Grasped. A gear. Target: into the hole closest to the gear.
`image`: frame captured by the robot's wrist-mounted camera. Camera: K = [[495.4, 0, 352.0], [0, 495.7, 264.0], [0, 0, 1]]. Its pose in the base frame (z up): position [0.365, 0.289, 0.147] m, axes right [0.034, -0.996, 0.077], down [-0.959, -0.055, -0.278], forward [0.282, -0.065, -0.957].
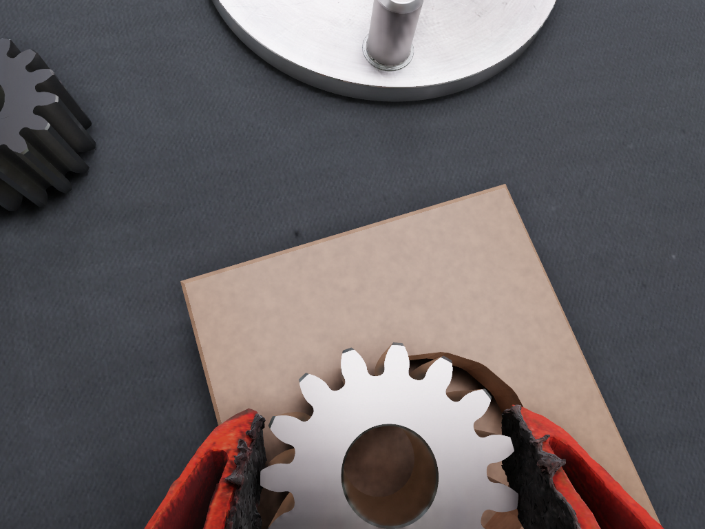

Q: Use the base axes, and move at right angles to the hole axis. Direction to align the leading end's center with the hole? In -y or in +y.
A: -y
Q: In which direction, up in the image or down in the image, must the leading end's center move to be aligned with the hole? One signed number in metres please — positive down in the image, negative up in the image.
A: 0.000
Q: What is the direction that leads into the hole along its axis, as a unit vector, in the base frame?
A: [0.00, 0.00, -1.00]
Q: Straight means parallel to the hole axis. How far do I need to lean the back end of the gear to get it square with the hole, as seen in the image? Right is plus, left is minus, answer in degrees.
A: 3°
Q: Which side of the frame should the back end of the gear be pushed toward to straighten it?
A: Right
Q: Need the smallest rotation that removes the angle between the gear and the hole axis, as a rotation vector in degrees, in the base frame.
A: [3, 1, 0]
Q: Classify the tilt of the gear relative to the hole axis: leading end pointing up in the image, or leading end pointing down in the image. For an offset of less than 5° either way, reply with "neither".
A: neither
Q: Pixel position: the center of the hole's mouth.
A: (440, 454)
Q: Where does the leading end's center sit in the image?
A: (378, 457)
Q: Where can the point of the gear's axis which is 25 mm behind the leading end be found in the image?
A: (389, 474)
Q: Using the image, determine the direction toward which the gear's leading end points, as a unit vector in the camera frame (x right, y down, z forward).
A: [-0.02, 0.26, 0.96]
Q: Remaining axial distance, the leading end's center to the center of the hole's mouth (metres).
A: Unclear from nearly end-on: roughly 0.000 to 0.012 m. A side view would help.
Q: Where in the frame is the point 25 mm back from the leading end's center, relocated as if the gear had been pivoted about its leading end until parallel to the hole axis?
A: (397, 472)
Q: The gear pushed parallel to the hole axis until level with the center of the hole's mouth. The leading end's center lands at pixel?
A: (376, 456)
